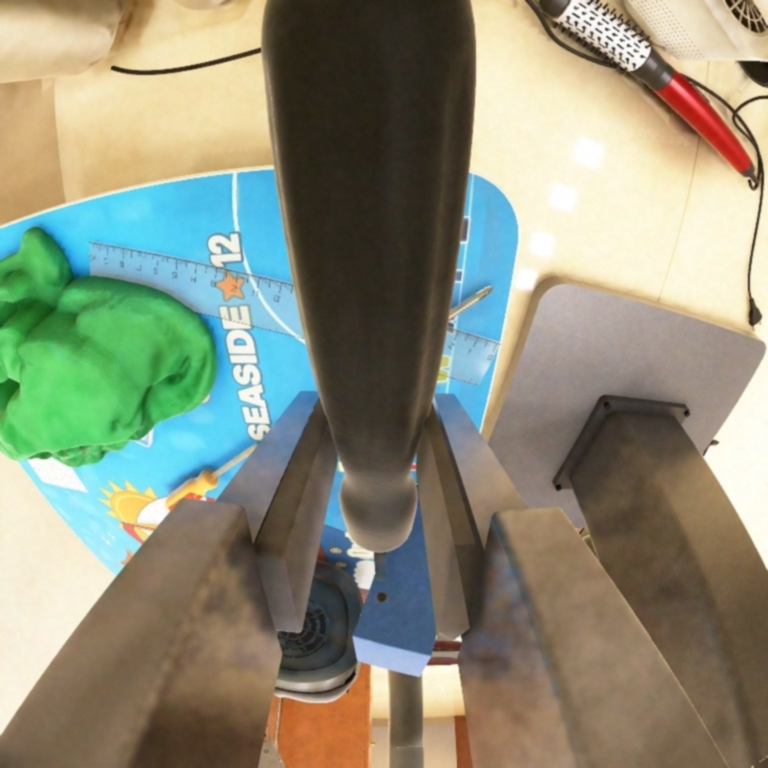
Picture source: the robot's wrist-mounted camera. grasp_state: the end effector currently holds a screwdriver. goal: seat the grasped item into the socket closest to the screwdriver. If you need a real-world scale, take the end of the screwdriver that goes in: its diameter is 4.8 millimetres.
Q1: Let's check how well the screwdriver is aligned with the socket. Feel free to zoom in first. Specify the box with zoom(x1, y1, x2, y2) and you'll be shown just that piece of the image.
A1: zoom(320, 520, 430, 630)
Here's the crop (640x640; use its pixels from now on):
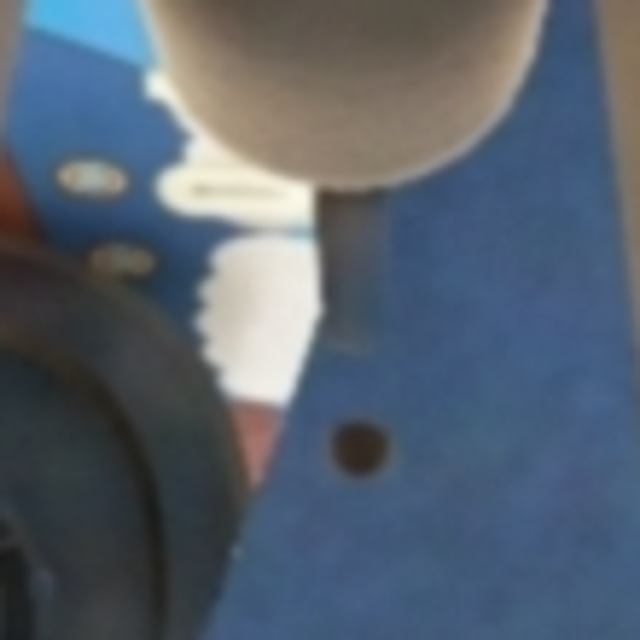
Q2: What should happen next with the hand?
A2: Tilt the screwdriver's rear end 12 degrees to the far side, pivoting on its leading end. Move the screwdriver 1 mm right and 2 mm to the far side. Then guide it straight in.
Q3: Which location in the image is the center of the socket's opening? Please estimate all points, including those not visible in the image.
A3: (360, 448)
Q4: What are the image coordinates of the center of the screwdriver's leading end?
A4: (356, 349)
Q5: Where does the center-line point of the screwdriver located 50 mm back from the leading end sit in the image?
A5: (351, 166)
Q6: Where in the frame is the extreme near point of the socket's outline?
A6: (359, 476)
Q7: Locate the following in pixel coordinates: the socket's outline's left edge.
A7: (328, 447)
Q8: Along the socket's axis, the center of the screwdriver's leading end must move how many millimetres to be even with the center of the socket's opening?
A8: 25 mm
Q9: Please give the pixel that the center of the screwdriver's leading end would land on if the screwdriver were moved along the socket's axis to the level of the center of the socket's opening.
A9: (353, 465)
